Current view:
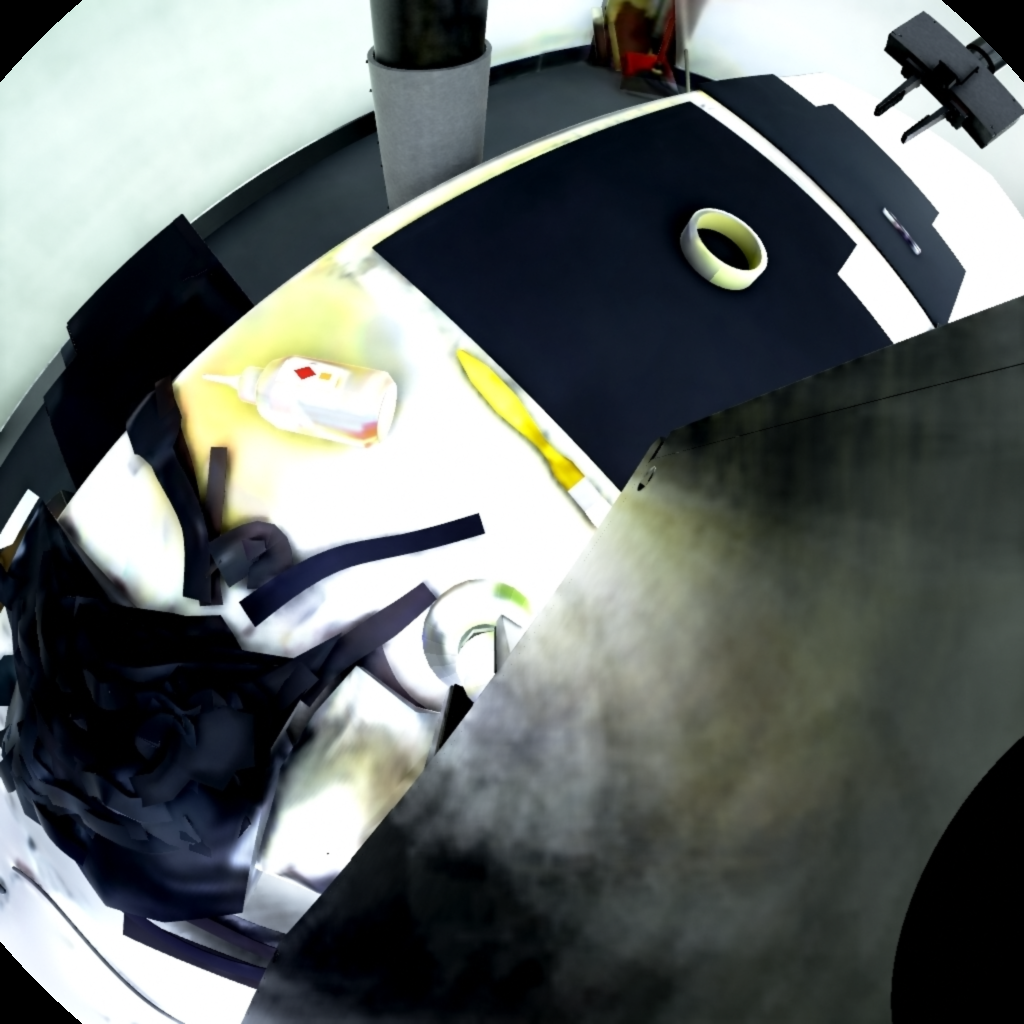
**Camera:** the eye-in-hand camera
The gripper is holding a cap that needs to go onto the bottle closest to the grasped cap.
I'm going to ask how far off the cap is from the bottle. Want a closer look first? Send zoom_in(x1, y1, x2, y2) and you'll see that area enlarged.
zoom_in(430, 600, 530, 700)
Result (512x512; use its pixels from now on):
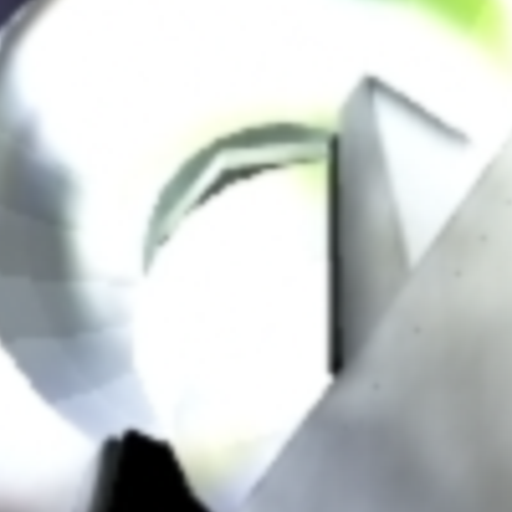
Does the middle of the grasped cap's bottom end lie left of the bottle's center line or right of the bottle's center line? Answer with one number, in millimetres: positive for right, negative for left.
0.3
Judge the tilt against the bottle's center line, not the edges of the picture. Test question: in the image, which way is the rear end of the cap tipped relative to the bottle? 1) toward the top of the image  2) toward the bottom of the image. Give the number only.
2
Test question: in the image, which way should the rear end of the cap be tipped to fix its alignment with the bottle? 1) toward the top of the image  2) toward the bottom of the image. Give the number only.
1
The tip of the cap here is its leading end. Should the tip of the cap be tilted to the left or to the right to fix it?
The tip should be tilted to the right.
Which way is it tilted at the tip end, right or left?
left
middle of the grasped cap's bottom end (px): (300, 302)
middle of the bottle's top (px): (290, 285)
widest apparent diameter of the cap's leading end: 337 px
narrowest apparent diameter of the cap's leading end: 277 px
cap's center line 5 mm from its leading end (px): (315, 333)
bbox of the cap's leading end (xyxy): [133, 153, 461, 441]
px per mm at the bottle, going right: 11.5
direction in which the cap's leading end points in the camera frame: [-0.29, -0.22, 0.93]
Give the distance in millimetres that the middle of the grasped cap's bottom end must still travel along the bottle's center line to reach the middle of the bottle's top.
Can't tell exactly from nearly end-on: about 7 to 29 mm. A side view would settle it.
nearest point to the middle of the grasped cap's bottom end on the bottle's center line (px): (296, 307)
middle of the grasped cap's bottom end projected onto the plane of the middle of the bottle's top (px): (293, 280)
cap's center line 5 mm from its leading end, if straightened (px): (303, 313)
